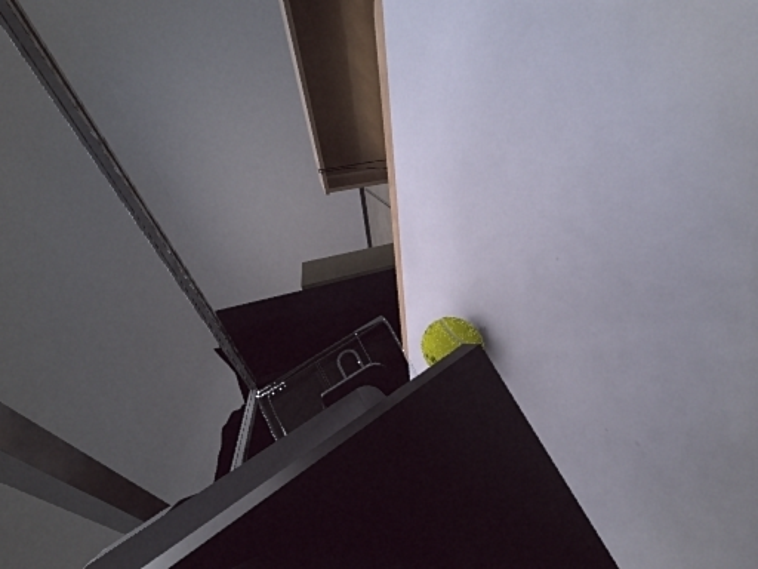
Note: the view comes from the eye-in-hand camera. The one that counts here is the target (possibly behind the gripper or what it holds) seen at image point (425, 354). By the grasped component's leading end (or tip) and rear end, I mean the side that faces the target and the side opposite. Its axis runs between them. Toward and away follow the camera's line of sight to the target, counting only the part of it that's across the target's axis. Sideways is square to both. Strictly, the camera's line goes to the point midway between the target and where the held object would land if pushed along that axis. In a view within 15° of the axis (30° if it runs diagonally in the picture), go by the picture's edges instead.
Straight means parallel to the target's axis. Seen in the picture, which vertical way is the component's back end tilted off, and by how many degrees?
Down, 15°
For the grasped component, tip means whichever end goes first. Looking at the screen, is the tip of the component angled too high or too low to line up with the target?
Too high
